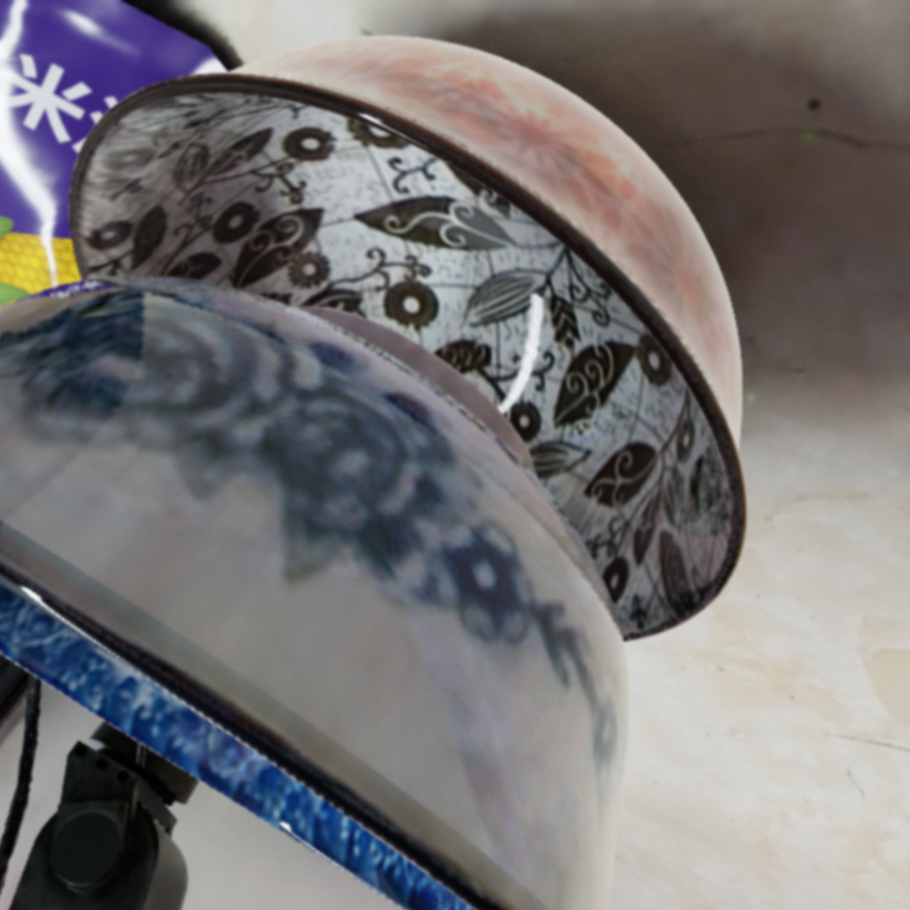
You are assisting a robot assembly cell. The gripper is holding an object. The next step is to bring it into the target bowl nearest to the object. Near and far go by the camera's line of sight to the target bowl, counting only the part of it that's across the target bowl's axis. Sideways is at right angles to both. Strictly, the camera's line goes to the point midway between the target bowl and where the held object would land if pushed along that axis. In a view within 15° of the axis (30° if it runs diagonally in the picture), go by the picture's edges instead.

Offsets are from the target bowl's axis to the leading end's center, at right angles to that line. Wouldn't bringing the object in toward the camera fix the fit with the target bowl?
No

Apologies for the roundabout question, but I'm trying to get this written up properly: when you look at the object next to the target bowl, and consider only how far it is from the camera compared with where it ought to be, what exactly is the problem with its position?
It's too close to the camera

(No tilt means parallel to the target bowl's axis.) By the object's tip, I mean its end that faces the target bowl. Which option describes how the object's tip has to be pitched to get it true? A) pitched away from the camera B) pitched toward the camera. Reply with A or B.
A

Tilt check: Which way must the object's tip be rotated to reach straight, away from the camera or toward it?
The tip must be rotated 6° away from the camera.
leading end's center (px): x=398, y=420
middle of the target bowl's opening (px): x=379, y=423
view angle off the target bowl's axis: 60°
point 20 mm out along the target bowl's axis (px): x=313, y=517
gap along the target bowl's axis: 4 mm
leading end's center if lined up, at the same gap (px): x=367, y=441
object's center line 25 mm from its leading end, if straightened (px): x=308, y=549
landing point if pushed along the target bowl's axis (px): x=411, y=401
